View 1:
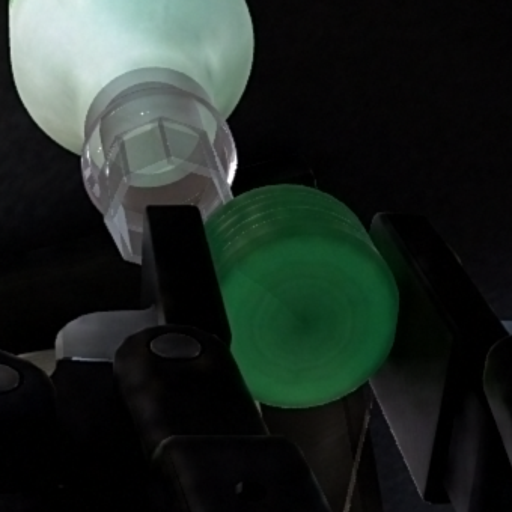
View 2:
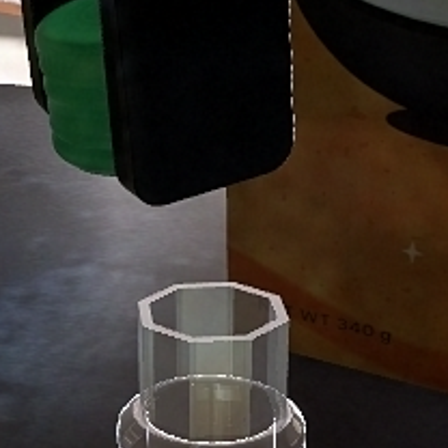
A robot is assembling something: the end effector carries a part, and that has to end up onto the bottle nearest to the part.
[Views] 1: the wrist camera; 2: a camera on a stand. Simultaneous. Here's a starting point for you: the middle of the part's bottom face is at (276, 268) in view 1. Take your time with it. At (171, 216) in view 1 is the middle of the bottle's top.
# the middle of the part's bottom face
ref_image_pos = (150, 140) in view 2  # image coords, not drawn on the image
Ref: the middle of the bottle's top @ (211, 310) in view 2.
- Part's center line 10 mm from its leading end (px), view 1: (290, 297)
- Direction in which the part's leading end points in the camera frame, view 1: [0.00, -0.35, 0.93]
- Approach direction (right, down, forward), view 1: [-0.03, -0.51, 0.86]
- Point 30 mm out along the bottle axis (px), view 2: (213, 86)
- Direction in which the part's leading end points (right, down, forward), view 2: [0.19, 0.86, 0.48]
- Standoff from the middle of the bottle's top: 20.4 mm
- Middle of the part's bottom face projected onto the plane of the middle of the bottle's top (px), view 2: (152, 283)
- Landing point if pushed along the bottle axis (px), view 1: (250, 197)

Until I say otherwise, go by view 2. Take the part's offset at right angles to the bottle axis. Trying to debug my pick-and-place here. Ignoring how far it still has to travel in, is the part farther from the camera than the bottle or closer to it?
Farther

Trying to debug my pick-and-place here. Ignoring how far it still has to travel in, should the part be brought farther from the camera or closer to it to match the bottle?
Closer

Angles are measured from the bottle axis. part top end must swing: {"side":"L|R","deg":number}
{"side":"R","deg":8.1}

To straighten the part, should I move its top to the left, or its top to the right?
Top to the right

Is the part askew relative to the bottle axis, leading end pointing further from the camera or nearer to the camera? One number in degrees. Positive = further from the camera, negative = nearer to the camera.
5.7

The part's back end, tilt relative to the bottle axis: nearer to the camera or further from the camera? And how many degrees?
5.7° nearer
